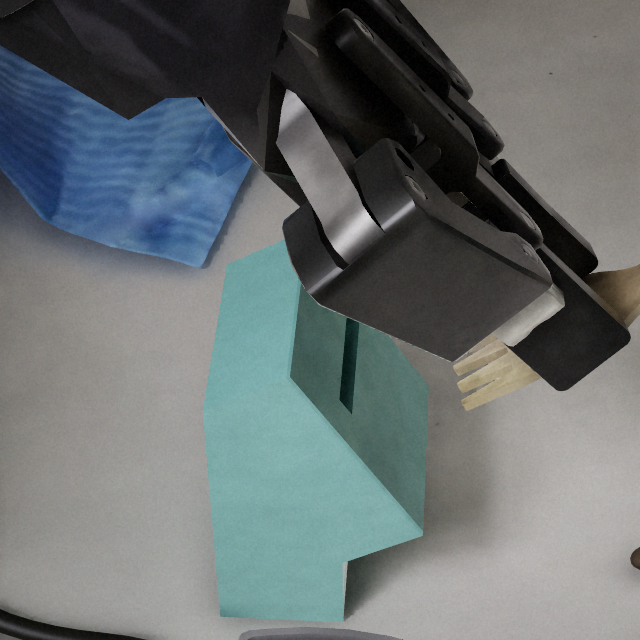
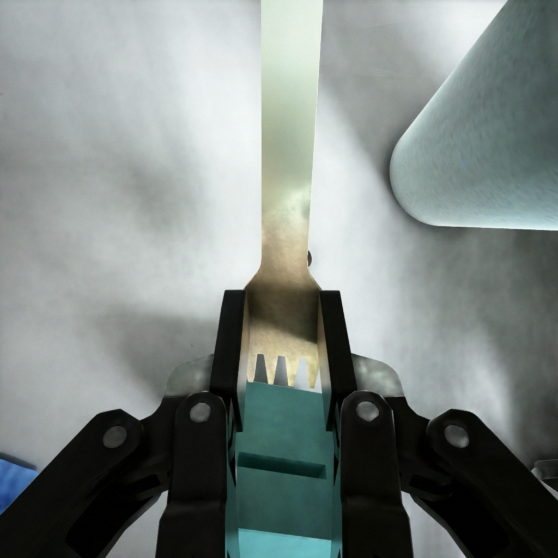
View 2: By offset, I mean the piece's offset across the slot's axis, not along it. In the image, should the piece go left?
No
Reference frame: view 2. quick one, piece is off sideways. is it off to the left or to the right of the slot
to the left
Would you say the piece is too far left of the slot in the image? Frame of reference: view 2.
Yes
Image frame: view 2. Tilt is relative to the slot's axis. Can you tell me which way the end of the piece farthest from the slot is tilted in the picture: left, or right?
Left
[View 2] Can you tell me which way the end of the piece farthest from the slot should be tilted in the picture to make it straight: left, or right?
Right
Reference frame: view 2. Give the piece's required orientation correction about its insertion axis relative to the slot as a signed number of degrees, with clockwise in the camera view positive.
-7°
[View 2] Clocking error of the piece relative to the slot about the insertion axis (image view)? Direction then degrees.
CW 7 deg
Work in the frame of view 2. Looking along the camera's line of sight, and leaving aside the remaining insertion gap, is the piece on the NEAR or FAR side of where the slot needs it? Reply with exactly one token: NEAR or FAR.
FAR
